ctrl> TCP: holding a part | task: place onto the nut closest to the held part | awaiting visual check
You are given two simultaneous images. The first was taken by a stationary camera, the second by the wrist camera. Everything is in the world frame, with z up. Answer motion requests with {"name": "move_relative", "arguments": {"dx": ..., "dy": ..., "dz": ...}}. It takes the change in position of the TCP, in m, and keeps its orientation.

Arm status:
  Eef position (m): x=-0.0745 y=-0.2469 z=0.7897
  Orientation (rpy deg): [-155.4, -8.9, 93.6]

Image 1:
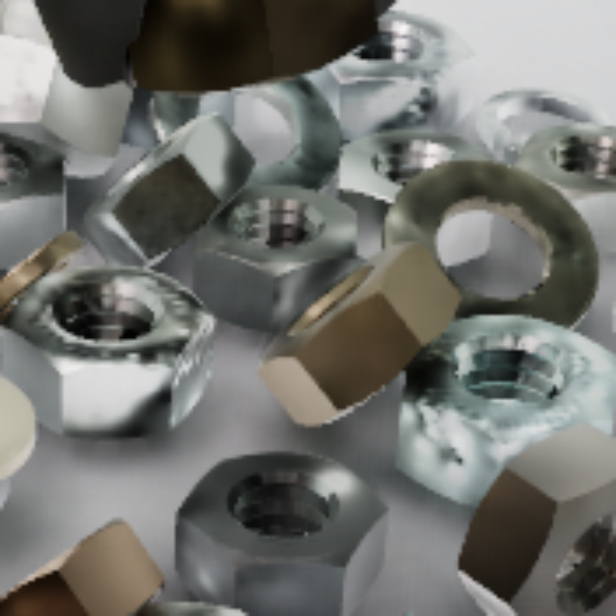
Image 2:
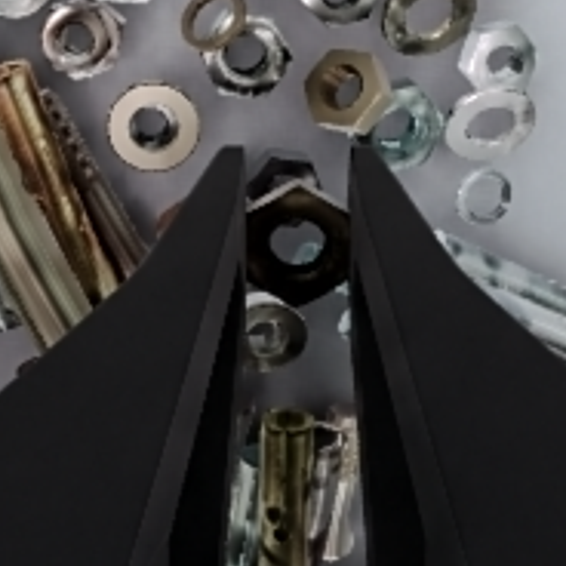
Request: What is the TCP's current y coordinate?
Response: -0.2469
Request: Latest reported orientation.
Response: [-155.4, -8.9, 93.6]
